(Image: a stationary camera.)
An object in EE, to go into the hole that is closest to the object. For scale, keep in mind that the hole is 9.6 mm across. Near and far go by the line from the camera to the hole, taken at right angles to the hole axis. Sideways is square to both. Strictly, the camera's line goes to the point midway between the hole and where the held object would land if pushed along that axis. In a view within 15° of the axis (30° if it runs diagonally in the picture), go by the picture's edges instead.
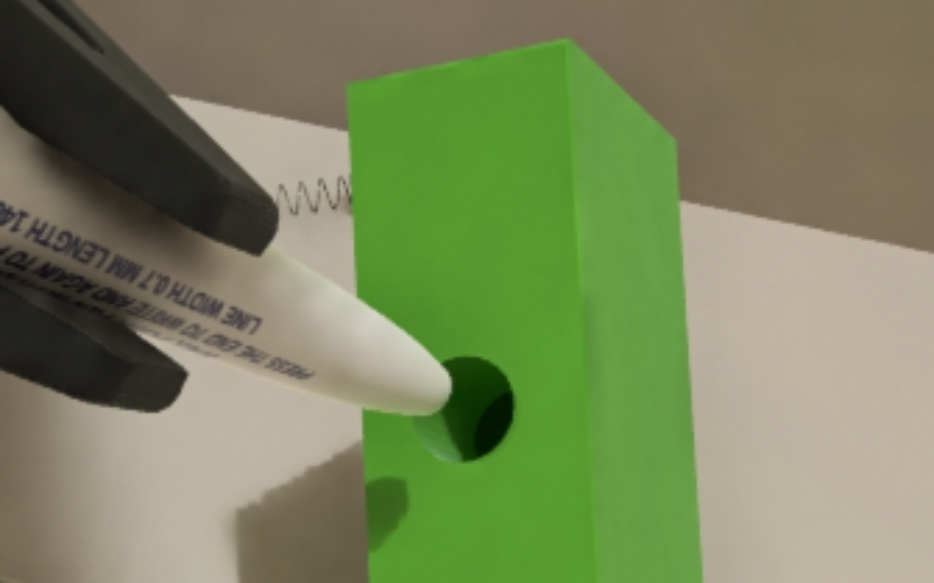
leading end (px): (428, 389)
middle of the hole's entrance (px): (463, 409)
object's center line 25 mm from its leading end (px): (294, 327)
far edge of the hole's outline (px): (418, 387)
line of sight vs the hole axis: 22.9 degrees
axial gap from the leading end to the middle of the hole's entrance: 13.0 mm
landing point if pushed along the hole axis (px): (481, 415)
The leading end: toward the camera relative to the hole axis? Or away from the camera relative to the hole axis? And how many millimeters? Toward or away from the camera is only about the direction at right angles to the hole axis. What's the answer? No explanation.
1.8 mm toward
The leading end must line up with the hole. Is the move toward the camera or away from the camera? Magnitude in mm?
1.8 mm away
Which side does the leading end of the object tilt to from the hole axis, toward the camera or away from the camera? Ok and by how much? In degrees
2.8 degrees toward
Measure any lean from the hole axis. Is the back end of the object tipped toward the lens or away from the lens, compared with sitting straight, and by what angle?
Away from the lens, 2.8°
